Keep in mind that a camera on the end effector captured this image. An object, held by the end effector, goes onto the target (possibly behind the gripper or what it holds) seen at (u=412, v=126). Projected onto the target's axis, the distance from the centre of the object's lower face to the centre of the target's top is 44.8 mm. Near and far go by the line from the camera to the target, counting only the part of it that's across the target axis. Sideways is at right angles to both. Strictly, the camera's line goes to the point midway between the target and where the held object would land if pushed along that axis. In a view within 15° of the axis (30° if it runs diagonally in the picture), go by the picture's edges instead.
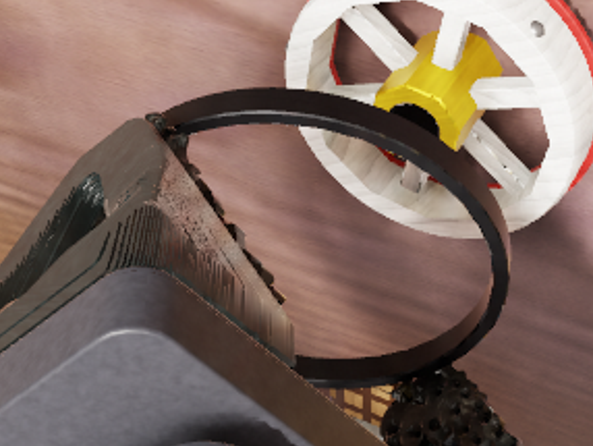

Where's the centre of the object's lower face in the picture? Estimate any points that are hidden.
(302, 243)
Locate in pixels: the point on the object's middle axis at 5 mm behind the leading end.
(297, 264)
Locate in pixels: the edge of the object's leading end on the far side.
(233, 344)
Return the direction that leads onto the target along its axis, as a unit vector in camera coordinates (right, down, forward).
[0.48, -0.61, 0.62]
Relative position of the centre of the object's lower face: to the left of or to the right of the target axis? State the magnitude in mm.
3 mm left
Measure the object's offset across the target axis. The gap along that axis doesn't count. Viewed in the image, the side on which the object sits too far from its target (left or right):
Left
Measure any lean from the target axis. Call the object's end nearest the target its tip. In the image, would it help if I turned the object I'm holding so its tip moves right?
Yes
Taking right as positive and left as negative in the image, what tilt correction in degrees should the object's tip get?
18.7°
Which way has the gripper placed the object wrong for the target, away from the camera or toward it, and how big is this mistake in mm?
Toward the camera, 4 mm.
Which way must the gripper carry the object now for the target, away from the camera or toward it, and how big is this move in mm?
Away from the camera, 4 mm.
